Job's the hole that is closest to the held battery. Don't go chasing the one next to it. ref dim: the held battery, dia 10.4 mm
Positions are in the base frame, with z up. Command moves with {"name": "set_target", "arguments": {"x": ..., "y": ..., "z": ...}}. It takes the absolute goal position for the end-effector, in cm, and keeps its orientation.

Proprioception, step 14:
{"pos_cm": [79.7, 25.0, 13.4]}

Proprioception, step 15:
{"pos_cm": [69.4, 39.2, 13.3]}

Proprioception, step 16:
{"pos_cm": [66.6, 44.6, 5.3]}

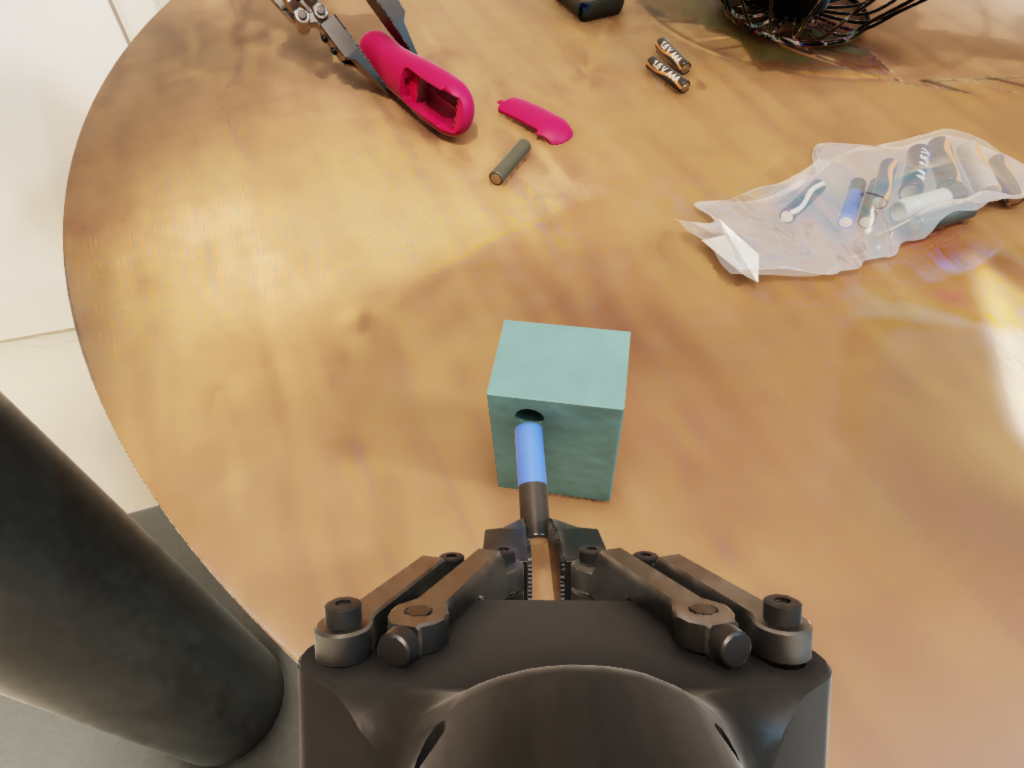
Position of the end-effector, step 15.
[69.4, 39.2, 13.3]
